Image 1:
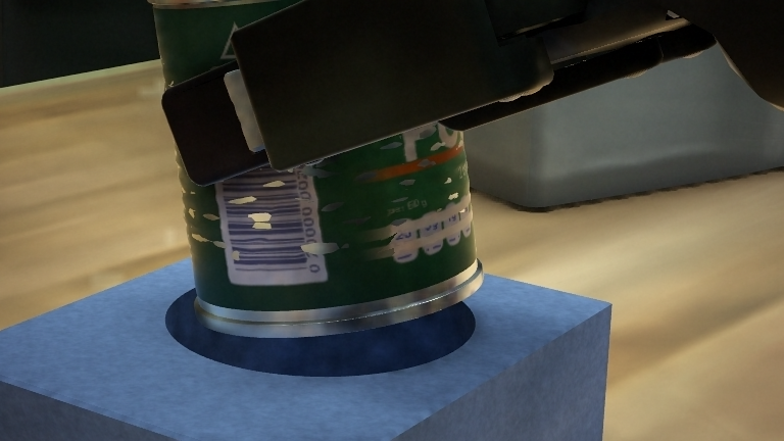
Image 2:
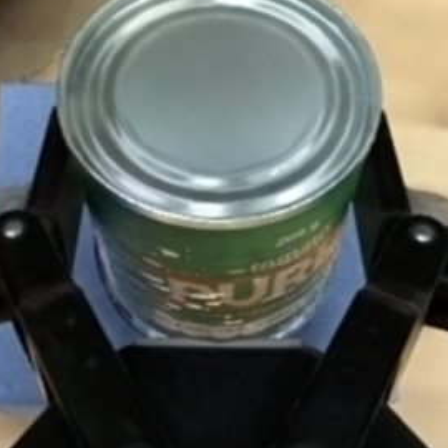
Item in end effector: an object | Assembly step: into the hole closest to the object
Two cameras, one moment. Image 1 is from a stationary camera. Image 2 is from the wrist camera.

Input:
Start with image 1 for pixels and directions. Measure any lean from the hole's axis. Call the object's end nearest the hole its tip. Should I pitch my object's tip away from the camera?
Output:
Yes.

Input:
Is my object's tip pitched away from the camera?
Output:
No.

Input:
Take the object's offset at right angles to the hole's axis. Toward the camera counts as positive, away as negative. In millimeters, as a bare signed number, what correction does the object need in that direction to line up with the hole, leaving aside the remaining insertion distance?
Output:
-2.3

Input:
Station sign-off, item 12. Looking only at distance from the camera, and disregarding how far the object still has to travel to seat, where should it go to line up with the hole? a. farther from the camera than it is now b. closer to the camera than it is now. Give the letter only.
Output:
a

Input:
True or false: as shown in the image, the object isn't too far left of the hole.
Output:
True

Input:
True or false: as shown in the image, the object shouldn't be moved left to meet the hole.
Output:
False

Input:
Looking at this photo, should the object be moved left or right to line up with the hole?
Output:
It should be moved left.

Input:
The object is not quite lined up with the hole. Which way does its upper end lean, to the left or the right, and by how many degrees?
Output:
To the left, 8.4°

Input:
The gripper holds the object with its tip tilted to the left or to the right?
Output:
The tip is tilted to the right.
